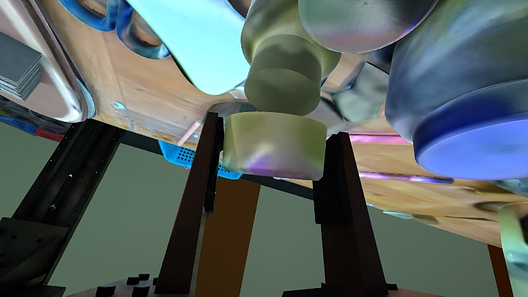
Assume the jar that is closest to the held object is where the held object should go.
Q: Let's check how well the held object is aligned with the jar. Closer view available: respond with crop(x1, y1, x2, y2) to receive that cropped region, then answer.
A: crop(160, 50, 330, 220)
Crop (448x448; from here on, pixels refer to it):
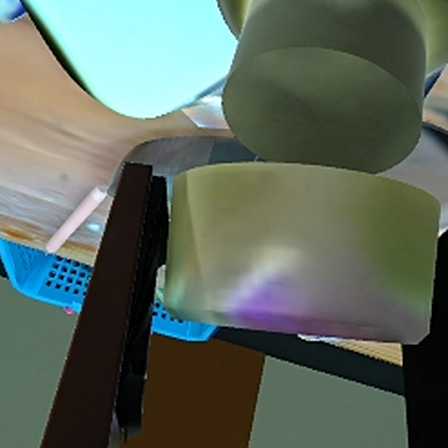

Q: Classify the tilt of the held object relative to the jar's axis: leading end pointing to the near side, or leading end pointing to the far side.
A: near side

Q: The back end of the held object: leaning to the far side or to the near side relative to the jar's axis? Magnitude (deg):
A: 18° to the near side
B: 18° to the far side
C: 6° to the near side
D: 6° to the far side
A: B

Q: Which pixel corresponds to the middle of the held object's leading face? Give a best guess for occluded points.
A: (304, 202)

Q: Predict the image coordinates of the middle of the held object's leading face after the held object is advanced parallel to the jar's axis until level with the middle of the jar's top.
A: (319, 123)

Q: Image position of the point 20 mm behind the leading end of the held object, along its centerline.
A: (293, 313)

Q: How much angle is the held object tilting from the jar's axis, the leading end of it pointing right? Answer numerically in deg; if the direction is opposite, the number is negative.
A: -5

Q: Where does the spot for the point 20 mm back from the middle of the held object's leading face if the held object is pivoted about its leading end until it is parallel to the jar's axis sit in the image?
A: (285, 306)
